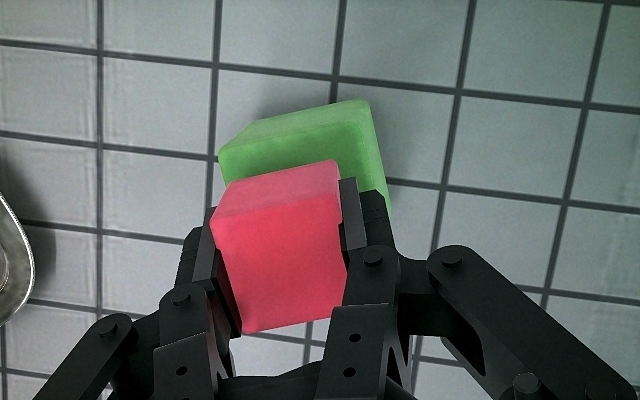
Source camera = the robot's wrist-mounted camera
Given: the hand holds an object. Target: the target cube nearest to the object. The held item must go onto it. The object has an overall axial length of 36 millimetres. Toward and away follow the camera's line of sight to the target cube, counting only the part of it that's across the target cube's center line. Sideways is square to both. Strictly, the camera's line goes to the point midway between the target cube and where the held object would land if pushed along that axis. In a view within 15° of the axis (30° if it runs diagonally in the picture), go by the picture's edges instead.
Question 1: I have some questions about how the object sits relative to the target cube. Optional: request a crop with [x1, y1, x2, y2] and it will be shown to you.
[140, 40, 460, 360]
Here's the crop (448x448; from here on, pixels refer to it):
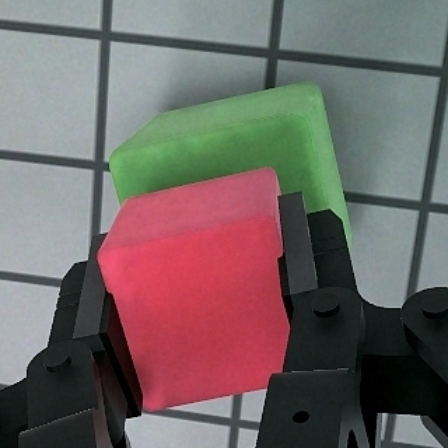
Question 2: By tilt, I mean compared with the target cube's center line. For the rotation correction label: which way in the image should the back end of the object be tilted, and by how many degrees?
Left, 6°
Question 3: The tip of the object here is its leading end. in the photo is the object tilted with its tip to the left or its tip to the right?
left
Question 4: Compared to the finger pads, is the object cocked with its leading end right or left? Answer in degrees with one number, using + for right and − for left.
0
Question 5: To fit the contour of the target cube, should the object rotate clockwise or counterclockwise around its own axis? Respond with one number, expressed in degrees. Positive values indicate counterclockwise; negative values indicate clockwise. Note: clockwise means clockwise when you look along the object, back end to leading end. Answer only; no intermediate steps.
0
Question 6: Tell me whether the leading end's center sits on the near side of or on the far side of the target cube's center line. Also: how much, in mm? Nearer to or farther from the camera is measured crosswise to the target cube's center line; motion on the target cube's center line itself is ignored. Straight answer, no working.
3 mm to the far side
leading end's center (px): (217, 254)
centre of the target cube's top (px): (226, 230)
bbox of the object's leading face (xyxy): [122, 163, 308, 338]
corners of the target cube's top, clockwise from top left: (106, 157), (302, 115), (344, 302), (156, 335)
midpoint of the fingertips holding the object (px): (208, 263)
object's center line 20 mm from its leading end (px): (211, 286)
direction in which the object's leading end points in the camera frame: [0.03, -0.32, 0.95]
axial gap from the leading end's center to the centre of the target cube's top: 10 mm
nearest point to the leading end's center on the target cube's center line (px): (219, 243)
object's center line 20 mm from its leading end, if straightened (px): (202, 284)
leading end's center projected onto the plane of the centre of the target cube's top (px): (223, 240)
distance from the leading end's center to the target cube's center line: 3 mm
